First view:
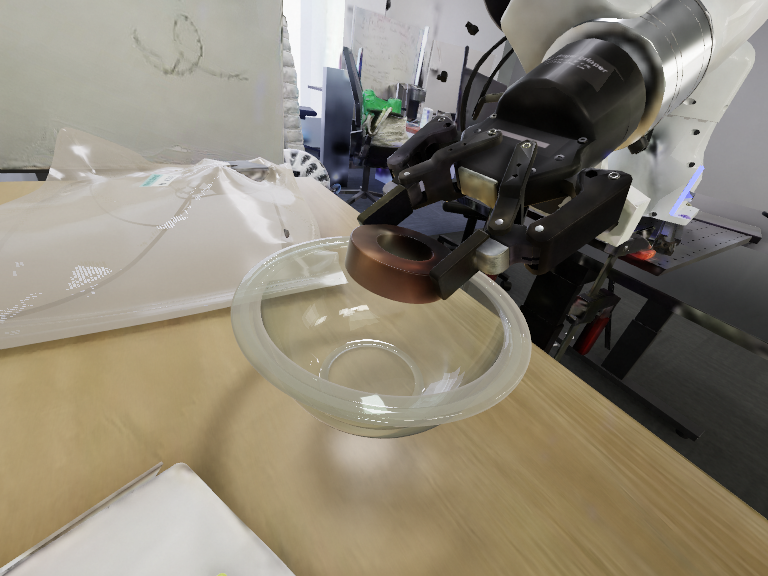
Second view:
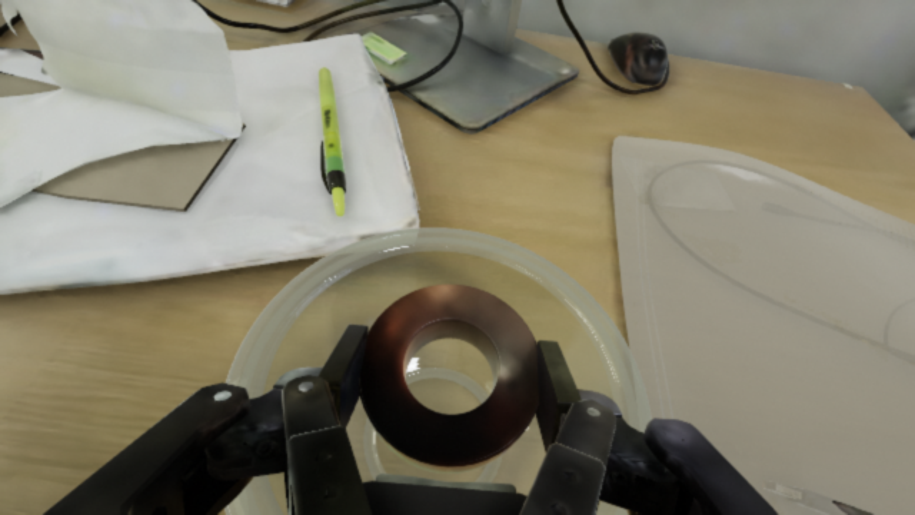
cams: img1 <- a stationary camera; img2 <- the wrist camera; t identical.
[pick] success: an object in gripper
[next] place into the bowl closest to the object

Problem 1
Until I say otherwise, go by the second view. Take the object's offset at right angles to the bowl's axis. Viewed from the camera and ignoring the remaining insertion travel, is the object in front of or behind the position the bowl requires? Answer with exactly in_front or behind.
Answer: in_front
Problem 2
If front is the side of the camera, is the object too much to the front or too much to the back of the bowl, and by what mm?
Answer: Too much to the front, 6.2 mm.
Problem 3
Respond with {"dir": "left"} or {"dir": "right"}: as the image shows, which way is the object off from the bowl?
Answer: {"dir": "right"}
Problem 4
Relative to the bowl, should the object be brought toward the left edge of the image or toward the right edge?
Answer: It should be brought toward the left edge.
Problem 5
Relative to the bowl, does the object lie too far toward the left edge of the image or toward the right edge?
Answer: It lies too far toward the right edge.
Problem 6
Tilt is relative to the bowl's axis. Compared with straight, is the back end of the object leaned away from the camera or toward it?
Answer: Toward the camera
